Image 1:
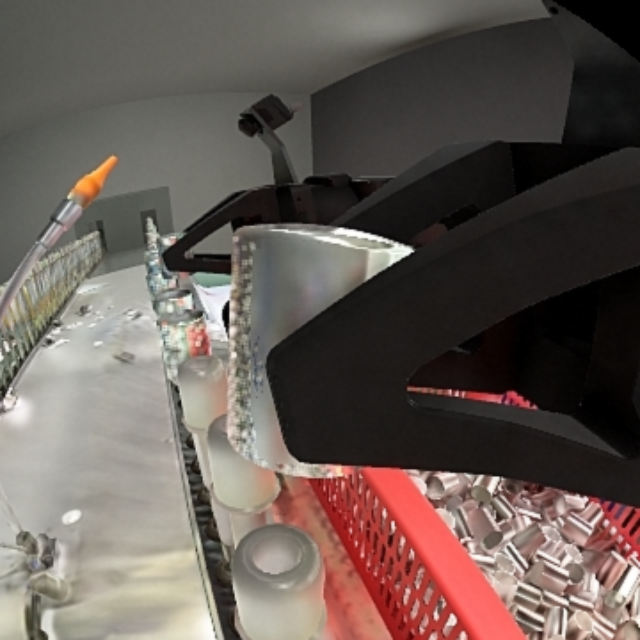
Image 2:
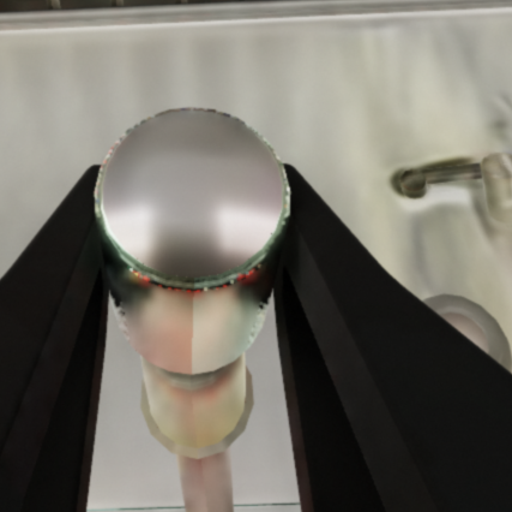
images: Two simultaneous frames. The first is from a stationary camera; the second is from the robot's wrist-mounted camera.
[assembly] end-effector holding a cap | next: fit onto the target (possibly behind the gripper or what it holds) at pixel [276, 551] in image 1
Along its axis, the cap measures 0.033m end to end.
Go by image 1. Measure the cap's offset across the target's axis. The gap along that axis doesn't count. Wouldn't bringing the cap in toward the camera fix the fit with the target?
Yes
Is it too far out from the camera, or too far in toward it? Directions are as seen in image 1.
Too far out from the camera, 3 mm.
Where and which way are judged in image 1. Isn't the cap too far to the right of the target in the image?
Yes
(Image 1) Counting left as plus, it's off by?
-5 mm
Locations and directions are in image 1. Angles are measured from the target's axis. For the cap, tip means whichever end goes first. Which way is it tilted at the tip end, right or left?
left
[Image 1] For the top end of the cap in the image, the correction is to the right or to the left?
left
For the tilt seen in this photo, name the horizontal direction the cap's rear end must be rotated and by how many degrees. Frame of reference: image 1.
Left, 6°
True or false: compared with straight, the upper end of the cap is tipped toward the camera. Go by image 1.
False
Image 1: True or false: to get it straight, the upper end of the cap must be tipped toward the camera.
True
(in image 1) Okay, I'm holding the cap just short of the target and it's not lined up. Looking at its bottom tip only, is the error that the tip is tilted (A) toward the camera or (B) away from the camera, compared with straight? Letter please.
A
